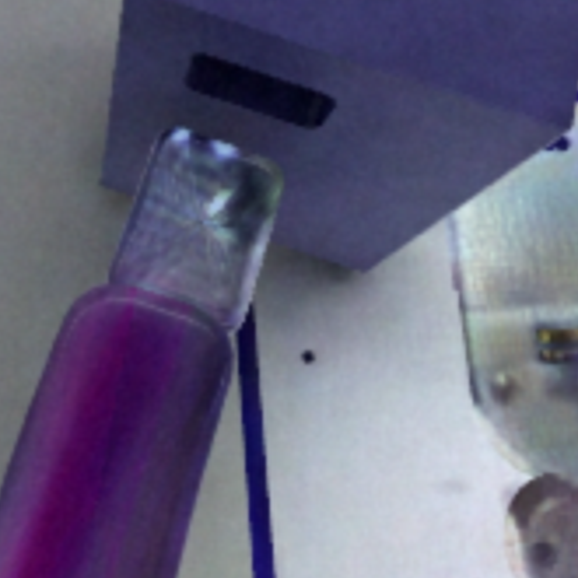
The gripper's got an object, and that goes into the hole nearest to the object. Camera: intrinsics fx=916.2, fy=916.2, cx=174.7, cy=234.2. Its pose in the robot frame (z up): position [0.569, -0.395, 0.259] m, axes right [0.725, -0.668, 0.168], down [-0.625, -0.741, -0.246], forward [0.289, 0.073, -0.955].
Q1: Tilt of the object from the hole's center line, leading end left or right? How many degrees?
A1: Right, 1°
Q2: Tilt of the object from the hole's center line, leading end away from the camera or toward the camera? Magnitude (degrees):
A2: Away, 4°
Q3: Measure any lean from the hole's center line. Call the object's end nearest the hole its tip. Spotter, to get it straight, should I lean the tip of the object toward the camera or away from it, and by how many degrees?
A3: Toward the camera, 4°
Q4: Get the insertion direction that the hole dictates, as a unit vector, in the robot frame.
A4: [0.86, 0.50, 0.00]
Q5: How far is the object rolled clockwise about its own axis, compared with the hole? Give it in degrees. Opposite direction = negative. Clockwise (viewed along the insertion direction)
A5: +1
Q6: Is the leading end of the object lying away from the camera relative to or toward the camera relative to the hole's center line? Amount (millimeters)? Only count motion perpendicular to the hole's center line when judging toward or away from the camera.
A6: Away, 10.6 mm
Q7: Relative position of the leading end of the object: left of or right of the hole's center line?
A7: Left
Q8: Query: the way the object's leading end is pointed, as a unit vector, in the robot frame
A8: [0.87, 0.49, -0.07]
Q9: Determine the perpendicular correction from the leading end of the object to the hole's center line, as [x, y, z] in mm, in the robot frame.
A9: [0.8, -1.3, 10.8]
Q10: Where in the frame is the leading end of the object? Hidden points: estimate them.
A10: [221, 152]
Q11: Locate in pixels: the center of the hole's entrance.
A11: [257, 92]
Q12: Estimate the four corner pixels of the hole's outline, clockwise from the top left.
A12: [191, 49], [340, 99], [317, 131], [180, 86]
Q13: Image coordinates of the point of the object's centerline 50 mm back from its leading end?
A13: [133, 425]
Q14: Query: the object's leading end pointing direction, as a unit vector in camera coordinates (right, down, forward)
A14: [0.29, -0.89, 0.35]
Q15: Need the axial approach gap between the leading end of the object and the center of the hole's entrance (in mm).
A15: 7.8 mm
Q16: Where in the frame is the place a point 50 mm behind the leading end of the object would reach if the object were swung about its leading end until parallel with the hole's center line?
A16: [136, 429]
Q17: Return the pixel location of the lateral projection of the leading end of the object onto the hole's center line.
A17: [244, 133]
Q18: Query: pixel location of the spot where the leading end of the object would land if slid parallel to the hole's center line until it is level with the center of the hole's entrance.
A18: [233, 113]
